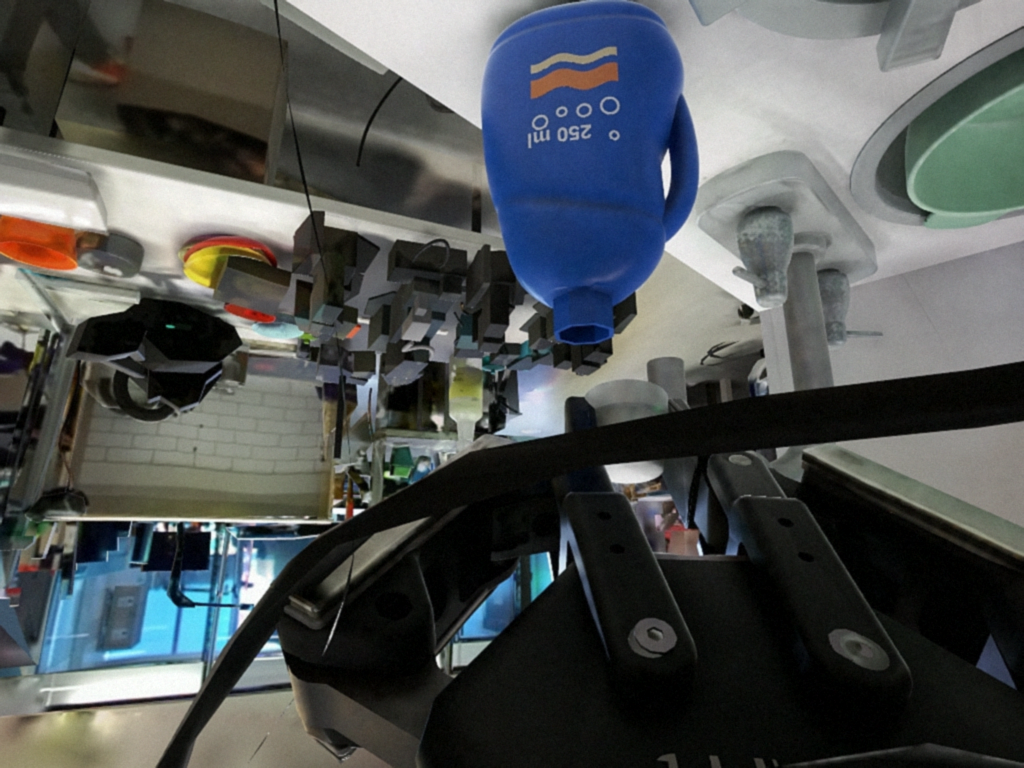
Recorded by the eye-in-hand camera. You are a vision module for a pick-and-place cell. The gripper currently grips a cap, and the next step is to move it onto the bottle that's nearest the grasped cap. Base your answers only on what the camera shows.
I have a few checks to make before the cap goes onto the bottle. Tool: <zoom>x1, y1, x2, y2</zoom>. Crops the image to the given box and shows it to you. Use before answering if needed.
<zoom>480, 270, 730, 520</zoom>
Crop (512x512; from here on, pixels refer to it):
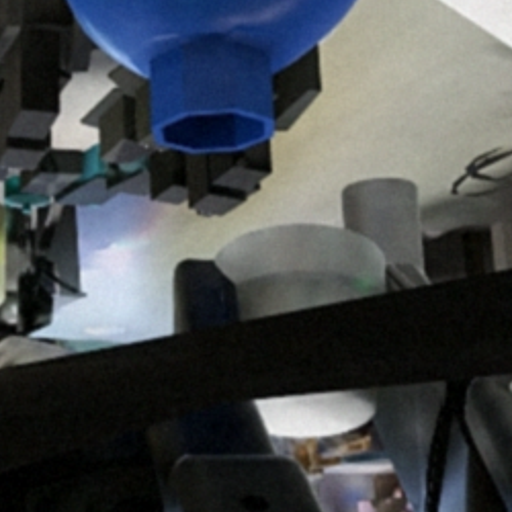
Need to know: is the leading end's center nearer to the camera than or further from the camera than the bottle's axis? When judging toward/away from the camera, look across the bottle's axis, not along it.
nearer
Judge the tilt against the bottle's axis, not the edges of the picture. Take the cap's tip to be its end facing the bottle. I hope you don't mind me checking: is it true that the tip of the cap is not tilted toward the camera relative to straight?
Yes
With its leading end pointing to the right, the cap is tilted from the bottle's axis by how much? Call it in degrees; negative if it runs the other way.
0
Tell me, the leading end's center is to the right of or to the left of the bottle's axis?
right
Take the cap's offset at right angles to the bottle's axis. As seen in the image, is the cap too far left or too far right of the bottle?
Too far right
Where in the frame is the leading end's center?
[297, 264]
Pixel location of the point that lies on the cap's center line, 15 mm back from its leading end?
[303, 358]
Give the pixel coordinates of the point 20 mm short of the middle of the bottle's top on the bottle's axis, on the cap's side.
[218, 256]
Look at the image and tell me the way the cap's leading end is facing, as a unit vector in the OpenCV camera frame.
[0.05, -0.86, 0.50]
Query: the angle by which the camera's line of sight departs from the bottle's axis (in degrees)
70 degrees
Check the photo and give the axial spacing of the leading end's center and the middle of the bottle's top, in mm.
22.4 mm
